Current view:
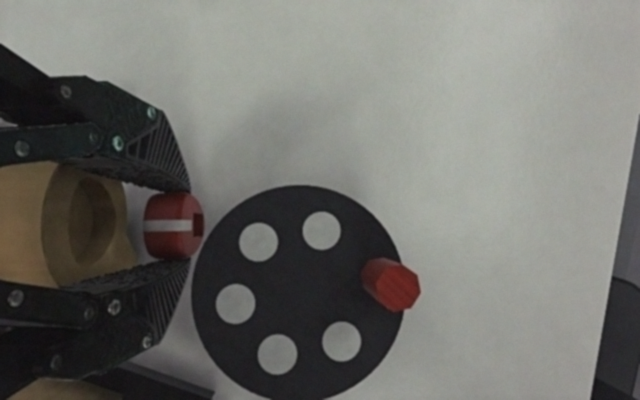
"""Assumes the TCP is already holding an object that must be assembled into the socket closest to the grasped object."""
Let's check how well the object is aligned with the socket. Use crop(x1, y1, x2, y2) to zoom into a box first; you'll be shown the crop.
crop(30, 100, 250, 320)
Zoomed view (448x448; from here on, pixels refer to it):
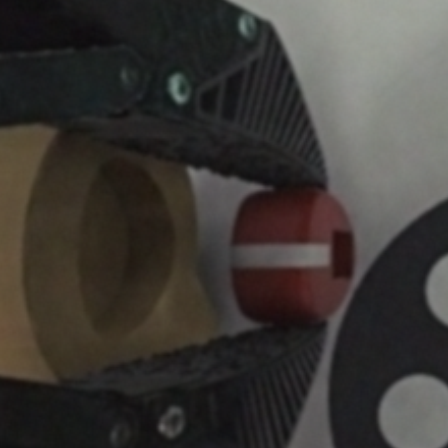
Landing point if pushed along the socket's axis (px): (184, 256)
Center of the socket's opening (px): (129, 247)
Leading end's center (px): (260, 256)
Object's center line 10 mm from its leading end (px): (299, 255)
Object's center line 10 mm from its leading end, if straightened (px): (301, 256)
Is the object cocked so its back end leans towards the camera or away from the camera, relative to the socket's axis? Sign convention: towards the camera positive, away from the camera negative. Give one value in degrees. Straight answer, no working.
6.3
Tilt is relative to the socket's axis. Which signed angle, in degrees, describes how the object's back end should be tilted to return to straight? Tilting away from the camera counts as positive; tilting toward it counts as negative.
+6.3°
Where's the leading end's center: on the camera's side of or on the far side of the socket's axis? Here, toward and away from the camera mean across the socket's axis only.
Far side
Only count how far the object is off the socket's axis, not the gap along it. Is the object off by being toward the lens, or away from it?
Away from the lens, 24.9 mm.
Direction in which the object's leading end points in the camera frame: [-1.00, 0.02, 0.06]
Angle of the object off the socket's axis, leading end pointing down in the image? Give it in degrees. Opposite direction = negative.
1.1
